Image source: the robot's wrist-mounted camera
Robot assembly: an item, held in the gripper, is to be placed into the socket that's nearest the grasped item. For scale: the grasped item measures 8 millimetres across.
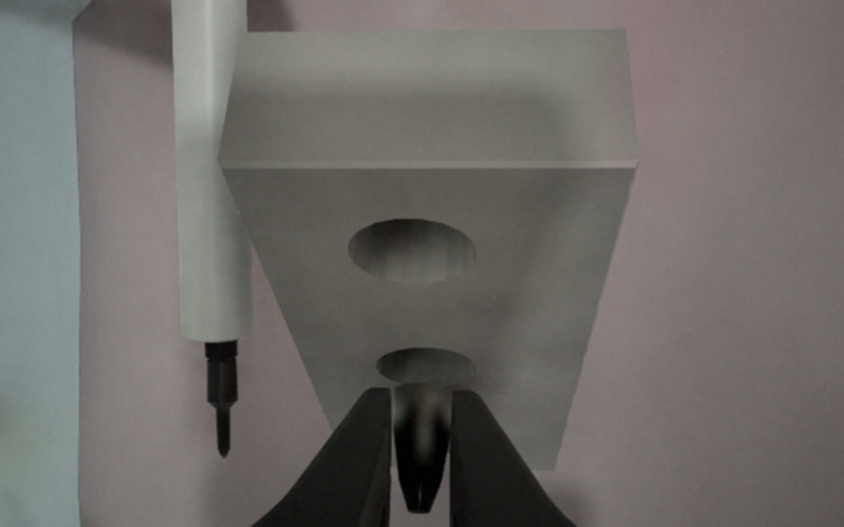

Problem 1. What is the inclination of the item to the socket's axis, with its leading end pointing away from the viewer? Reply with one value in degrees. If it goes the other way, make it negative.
-5
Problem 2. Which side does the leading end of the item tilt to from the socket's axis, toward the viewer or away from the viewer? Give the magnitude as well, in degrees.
5 deg toward
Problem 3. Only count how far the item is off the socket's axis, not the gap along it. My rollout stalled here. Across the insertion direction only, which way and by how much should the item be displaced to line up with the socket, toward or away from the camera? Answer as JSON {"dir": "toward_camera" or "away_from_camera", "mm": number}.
{"dir": "toward_camera", "mm": 5.2}
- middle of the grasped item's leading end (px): (423, 389)
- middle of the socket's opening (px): (426, 368)
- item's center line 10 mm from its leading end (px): (420, 464)
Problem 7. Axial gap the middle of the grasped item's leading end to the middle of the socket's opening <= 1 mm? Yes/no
yes
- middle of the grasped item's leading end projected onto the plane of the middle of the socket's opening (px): (423, 383)
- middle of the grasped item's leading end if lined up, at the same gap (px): (425, 374)
